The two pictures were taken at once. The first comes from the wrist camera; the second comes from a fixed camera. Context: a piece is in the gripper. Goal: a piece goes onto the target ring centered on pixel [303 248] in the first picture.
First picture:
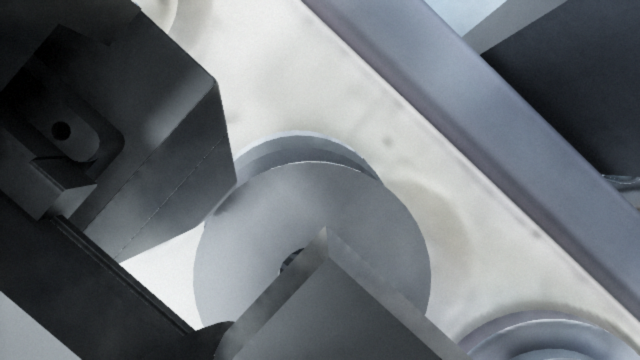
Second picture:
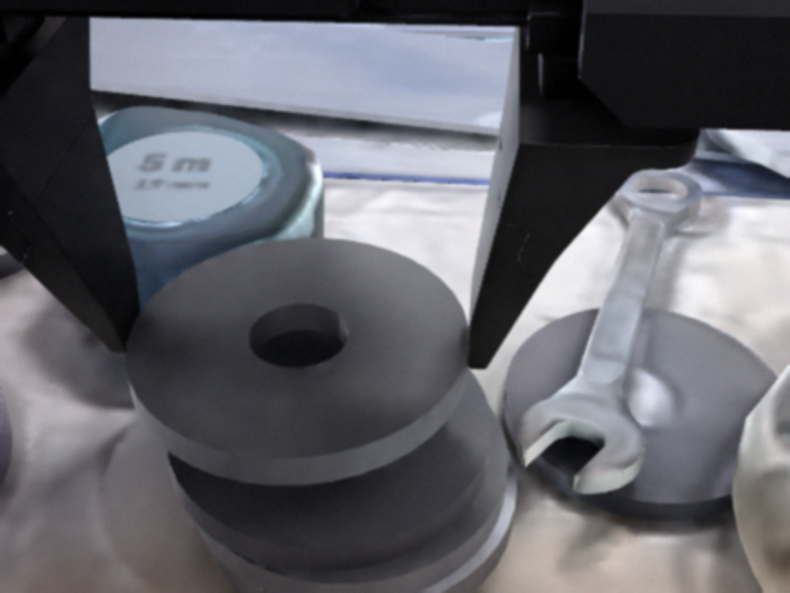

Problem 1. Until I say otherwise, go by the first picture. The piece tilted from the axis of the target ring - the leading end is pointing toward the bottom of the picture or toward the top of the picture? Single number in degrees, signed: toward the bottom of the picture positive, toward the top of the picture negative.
-1

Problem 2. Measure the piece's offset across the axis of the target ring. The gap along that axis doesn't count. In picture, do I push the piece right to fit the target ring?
No

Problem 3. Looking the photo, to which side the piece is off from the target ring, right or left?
Right

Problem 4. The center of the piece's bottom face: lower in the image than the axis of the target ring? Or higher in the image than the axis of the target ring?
lower

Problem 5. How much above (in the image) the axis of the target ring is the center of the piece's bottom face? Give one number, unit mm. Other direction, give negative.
-5
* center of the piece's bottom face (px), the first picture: (312, 273)
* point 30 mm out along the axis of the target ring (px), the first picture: (300, 270)
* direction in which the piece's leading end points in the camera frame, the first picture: [-0.01, -0.08, 1.00]
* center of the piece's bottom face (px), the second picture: (301, 361)
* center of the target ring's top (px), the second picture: (329, 419)
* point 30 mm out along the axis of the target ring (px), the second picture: (323, 318)
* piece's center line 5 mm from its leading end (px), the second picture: (299, 343)
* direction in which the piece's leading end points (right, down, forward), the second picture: [0.02, 0.79, 0.61]
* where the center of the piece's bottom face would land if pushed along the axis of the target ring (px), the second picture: (305, 413)
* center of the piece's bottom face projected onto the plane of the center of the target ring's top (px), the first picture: (312, 261)
